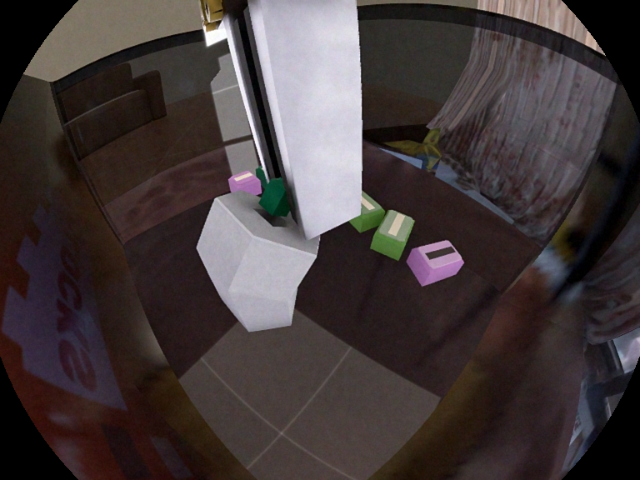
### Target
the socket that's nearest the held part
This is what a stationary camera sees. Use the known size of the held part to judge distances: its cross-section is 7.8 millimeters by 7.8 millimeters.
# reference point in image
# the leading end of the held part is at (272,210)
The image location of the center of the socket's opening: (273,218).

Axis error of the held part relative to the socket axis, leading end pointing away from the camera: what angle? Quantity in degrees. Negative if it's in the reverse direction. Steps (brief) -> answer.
If it were straight, the held part would be seen about 73° from end-on
It's seen about 73° from end-on
Its back end leans 73 - 73 = 0°
Final answer: 0
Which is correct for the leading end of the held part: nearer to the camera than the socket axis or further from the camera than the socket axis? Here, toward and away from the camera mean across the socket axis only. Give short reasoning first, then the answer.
Leading end at (272,210), socket at (273,218)
Gap along the axis ≈ 1.2 mm
Pushed straight in, it lands at (270,213)
Its miss has a component of 3.3 px further from the camera
Scale that way ≈ 0.89 px/mm
Offset = 3.3 / 0.89 = 3.7 mm
Final answer: Further
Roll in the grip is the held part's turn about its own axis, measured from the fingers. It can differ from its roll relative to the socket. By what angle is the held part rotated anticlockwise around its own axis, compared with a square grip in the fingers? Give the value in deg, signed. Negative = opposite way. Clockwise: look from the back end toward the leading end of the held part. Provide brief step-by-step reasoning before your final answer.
Across its leading end, its midline runs from (265,204) to (279,216)
Square in the fingers, that would run from (268,205) to (276,215)
So it's rolled about 21° anticlockwise
Final answer: 21
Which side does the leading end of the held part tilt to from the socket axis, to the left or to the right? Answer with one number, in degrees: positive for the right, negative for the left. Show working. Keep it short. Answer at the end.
Leading end at (272,210)
10 mm back along its center line: (285,185)
If it were straight, that would be at (285,185)
The difference has a component of 0.0 px to the left
At about 2.94 px/mm, that's 0.0 / 2.94 = 0.0 mm
Its back end leans asin(0.0 / 10) = 0° that way
Final answer: 0
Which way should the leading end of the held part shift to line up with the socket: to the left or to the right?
Right
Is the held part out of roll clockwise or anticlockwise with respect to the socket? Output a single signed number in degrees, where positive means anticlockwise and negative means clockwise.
0
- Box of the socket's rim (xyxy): [252, 208, 293, 227]
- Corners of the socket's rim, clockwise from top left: (252,208), (273,210), (293,227), (272,226)
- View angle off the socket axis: 72°
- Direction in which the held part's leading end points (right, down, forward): [-0.50, 0.81, 0.30]
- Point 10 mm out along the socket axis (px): (287,192)
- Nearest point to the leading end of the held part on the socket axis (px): (274,215)
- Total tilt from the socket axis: 1°
